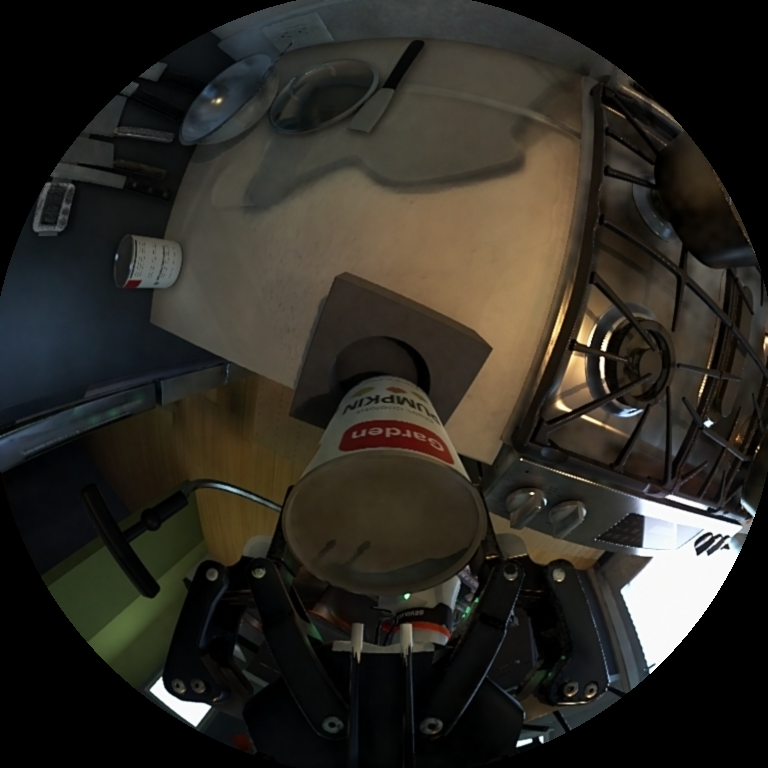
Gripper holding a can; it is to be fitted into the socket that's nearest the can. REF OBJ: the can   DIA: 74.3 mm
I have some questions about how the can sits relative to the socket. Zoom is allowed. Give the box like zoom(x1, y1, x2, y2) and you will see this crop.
zoom(160, 250, 530, 620)
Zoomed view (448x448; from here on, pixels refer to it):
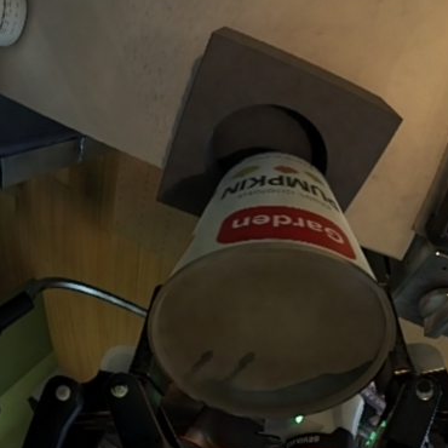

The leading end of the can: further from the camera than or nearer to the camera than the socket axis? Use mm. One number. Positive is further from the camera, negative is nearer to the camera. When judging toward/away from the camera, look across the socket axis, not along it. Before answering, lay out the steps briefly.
Leading end at x=273, y=213, socket at x=265, y=163
Gap along the axis ≈ 16.9 mm
Pushed straight in, it lands at x=273, y=197
Its miss has a component of 33.5 px further from the camera
Scale that way ≈ 1.39 px/mm
Offset = 33.5 / 1.39 = 24.1 mm
=> 24.1

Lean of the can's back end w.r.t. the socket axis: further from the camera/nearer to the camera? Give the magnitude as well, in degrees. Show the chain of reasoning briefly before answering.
Leading end at x=273, y=213
50 mm back along its center line: x=272, y=254
If it were straight, that would be at x=273, y=274
The difference has a component of 18.3 px nearer to the camera
At about 1.49 px/mm, that's 18.3 / 1.49 = 12.3 mm
Its back end leans asin(12.3 / 50) = 14° that way, so its leading end points further from the camera
=> nearer, 14°
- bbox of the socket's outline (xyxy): [203, 104, 327, 213]
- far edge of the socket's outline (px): x=264, y=214
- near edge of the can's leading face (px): x=275, y=151
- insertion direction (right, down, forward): [0.01, -0.46, 0.89]
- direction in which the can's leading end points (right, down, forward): [0.01, -0.23, 0.97]
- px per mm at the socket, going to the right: 1.7
